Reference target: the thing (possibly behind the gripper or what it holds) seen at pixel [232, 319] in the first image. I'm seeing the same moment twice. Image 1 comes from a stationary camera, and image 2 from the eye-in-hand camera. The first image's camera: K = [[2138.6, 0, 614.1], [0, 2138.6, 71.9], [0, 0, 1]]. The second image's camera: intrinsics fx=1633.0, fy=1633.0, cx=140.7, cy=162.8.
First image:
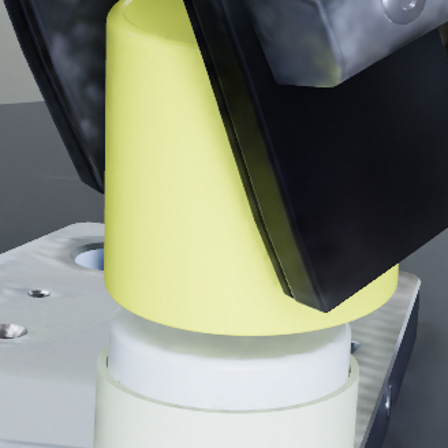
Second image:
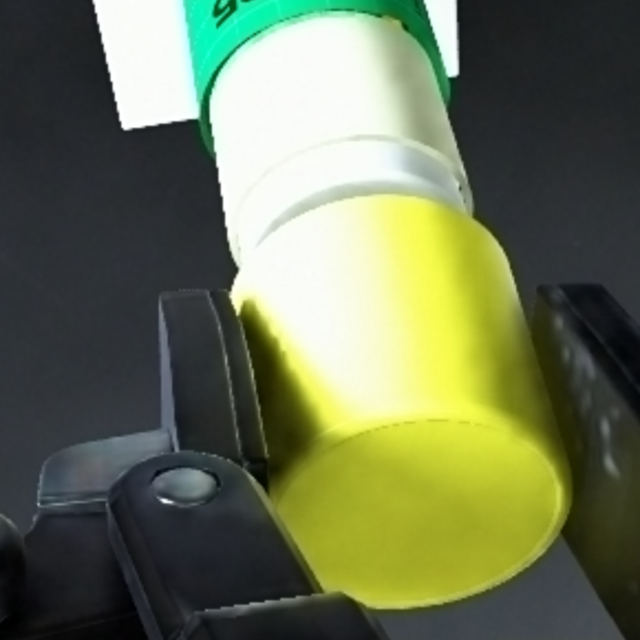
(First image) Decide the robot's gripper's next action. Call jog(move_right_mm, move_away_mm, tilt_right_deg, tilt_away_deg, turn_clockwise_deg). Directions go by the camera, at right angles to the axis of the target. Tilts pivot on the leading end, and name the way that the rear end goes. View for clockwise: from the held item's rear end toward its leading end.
jog(-1.8, -2.4, 2, 3, 0)
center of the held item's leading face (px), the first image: (252, 278)
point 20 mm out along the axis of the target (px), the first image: (243, 133)
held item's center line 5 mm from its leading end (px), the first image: (253, 233)
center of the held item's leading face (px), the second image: (369, 301)
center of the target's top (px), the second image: (358, 258)
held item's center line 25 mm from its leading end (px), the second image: (408, 484)
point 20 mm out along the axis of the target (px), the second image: (391, 404)
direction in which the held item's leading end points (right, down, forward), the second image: [-0.04, -0.63, 0.77]
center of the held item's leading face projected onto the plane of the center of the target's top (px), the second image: (364, 276)
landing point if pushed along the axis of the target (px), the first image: (250, 312)
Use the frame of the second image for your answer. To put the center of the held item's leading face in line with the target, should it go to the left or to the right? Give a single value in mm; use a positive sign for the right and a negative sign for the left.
-0.2
